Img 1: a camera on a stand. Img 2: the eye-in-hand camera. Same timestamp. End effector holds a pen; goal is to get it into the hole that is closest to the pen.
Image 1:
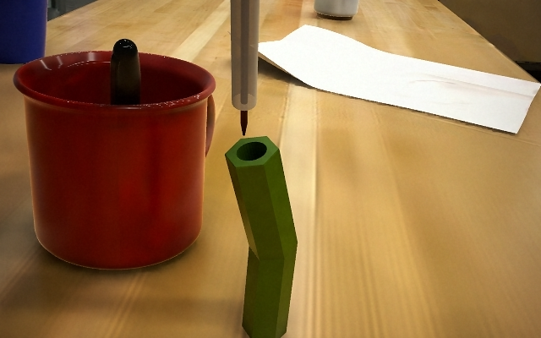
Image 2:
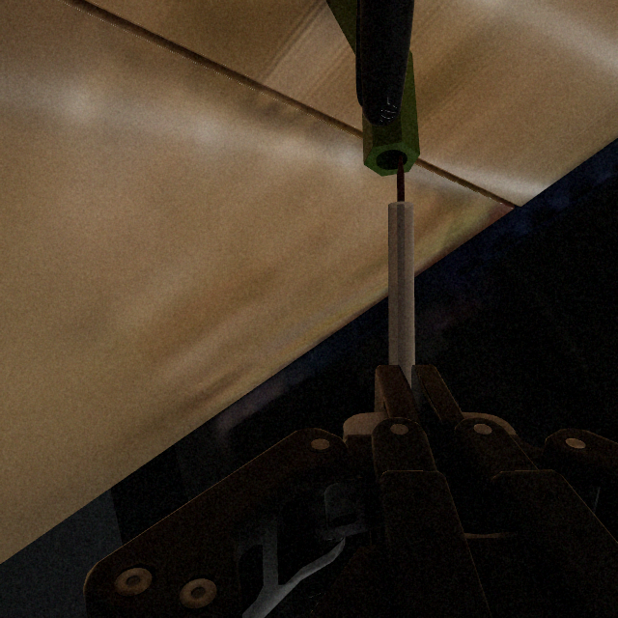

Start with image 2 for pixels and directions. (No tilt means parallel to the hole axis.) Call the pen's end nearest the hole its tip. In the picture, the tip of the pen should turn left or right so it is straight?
left

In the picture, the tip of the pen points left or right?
right

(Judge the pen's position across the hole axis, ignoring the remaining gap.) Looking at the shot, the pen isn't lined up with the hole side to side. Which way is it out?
Right

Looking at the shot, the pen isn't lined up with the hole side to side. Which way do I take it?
Left

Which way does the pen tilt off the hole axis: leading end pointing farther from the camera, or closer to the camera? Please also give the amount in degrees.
closer, 18°

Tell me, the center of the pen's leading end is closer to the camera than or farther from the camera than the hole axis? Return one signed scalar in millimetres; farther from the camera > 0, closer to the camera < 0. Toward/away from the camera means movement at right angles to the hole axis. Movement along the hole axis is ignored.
-5.5
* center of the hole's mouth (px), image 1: (251, 151)
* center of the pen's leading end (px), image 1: (243, 134)
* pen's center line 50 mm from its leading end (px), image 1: (244, 15)
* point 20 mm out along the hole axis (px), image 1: (239, 101)
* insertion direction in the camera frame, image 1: [0.17, 0.78, 0.61]
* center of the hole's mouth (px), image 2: (391, 160)
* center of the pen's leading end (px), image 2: (400, 155)
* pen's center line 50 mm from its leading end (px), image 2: (401, 311)
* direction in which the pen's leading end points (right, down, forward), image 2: [0.01, -1.00, 0.08]
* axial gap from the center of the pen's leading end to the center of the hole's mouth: 3.0 mm
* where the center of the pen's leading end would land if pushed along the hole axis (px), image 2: (400, 148)
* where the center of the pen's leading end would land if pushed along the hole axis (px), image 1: (245, 141)
